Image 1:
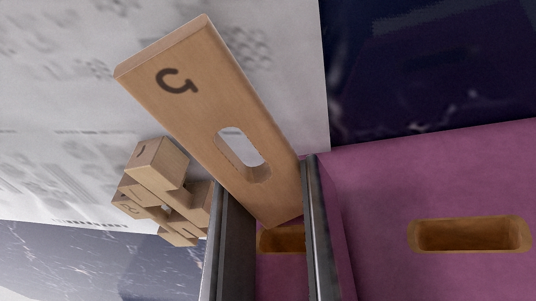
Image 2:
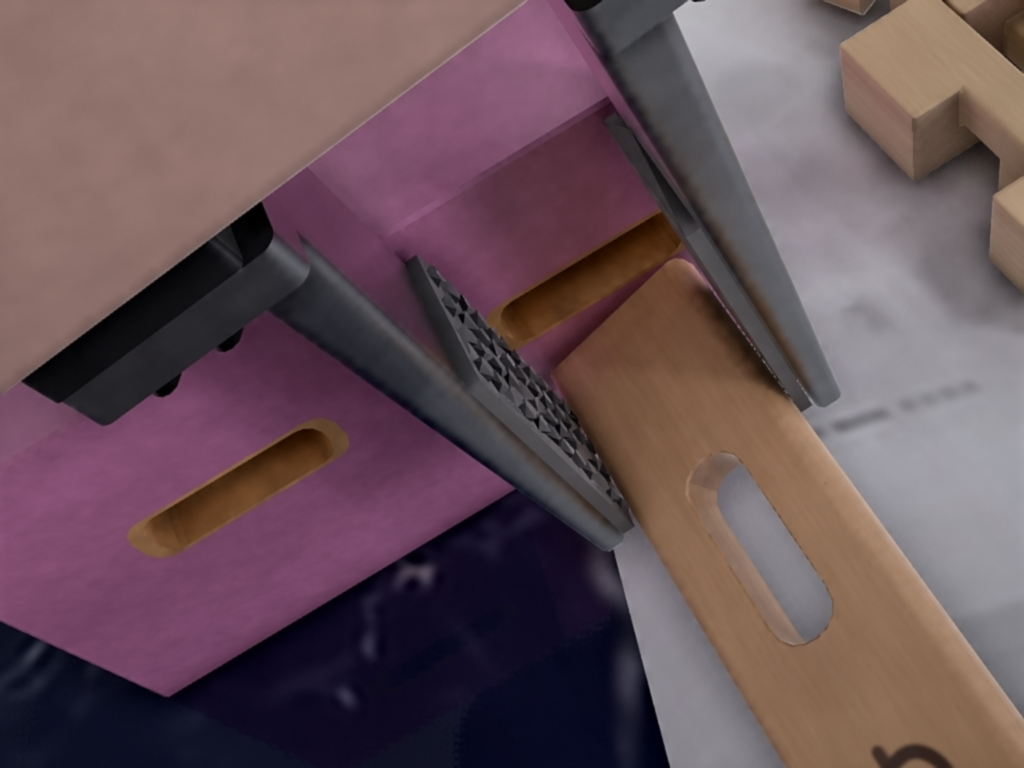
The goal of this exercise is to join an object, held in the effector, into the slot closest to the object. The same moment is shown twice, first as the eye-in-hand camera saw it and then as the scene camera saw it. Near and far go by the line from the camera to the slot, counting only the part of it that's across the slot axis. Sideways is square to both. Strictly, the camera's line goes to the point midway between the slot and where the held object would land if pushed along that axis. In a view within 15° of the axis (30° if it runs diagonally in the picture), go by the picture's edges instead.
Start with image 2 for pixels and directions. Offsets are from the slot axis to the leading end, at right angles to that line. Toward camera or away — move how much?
12.7 mm toward the camera.
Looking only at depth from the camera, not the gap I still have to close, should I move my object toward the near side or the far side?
Toward the near side.
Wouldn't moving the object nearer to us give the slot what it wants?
Yes
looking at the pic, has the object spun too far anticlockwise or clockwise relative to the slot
anticlockwise
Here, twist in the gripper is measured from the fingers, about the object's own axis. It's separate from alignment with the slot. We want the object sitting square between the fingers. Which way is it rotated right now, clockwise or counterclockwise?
Right now it's rotated counterclockwise, by 14.6°.
